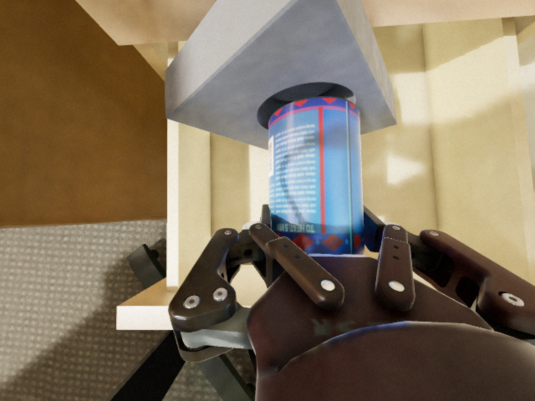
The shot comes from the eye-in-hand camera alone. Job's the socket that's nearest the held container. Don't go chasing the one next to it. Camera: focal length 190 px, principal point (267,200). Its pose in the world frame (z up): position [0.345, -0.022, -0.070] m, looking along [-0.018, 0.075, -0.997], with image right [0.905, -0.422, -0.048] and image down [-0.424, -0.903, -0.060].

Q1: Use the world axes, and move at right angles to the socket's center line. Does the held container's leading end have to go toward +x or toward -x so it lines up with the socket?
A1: -x

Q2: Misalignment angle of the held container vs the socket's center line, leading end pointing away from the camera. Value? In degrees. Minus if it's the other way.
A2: 1.3

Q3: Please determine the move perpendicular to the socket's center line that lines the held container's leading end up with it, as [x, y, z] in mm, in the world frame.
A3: [-7.0, 2.8, 8.7]

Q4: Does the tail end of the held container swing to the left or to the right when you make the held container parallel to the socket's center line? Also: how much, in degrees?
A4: 3.1 degrees right

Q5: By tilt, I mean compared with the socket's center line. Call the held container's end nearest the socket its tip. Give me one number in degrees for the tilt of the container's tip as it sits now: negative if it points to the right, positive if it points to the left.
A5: -3.1°

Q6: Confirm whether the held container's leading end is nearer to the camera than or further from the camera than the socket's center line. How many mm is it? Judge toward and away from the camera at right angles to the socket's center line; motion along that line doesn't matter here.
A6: 10 mm further

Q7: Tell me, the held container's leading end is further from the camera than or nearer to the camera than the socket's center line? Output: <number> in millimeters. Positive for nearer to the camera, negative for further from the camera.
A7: -10

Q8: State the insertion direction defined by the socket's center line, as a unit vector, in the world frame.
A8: [0.37, 0.93, 0.00]

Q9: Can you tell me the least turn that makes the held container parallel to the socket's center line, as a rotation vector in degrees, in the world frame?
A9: [1, 0, 3]

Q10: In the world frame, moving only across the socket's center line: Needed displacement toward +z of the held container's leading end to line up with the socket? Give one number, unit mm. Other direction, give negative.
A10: 9

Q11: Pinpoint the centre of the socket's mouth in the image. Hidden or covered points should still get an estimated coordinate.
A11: (303,114)

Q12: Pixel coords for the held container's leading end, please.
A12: (311,122)

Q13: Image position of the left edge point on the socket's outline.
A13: (258,122)

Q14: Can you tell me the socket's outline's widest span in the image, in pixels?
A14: 100

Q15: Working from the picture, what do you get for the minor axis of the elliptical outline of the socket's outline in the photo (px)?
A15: 49

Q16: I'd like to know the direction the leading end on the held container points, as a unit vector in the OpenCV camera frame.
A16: [0.00, -1.00, 0.07]

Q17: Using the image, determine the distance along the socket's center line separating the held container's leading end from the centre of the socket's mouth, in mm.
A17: 3

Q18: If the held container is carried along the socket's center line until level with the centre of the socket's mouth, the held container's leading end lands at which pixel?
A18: (311,119)
